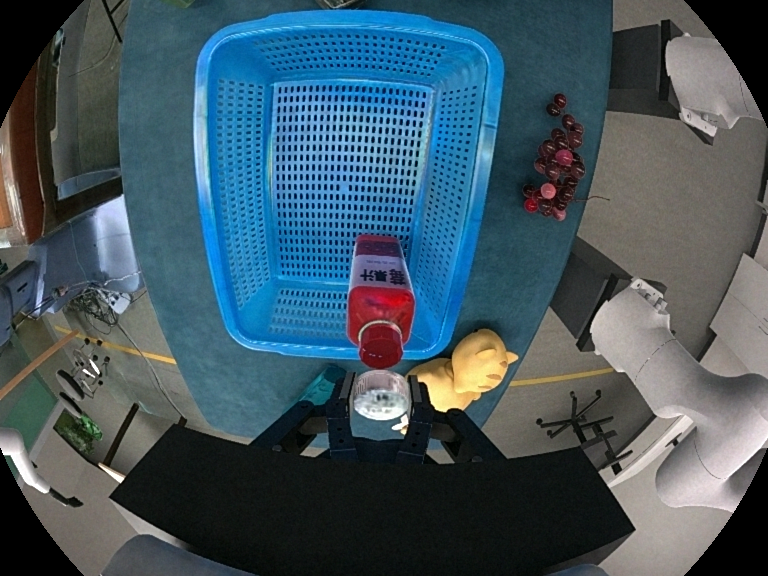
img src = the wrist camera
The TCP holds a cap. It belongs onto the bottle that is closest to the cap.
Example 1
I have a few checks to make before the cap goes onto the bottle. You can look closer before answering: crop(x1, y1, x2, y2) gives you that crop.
crop(350, 310, 480, 440)
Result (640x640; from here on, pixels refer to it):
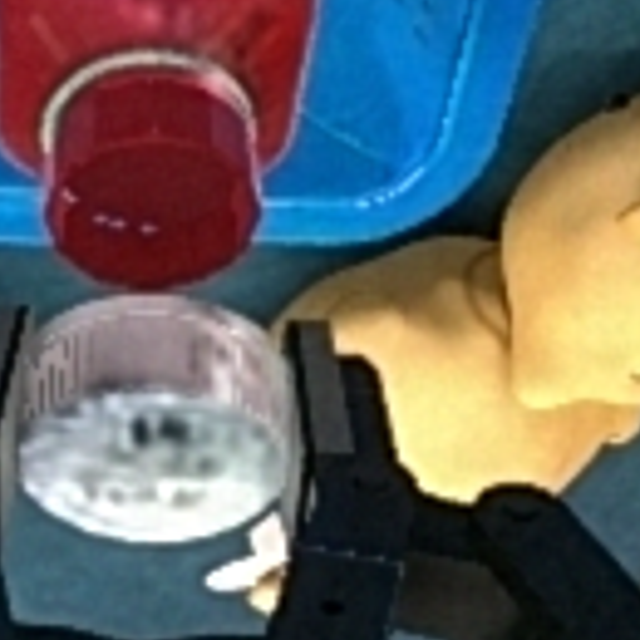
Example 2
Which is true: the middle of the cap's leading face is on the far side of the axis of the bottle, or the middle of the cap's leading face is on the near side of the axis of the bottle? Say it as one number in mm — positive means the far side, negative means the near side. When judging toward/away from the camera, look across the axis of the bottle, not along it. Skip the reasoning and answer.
+12.5
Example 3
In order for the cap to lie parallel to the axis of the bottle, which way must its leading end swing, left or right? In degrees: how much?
4 degrees left
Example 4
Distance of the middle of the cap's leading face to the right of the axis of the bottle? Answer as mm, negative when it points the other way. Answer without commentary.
-0.9
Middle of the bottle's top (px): (152, 217)
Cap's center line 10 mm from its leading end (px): (151, 436)
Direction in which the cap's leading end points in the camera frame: [0.03, -0.53, 0.85]
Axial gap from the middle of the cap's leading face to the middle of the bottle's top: 23.0 mm
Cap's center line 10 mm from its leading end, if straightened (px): (156, 435)
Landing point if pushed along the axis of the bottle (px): (149, 272)
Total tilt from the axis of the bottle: 4 degrees
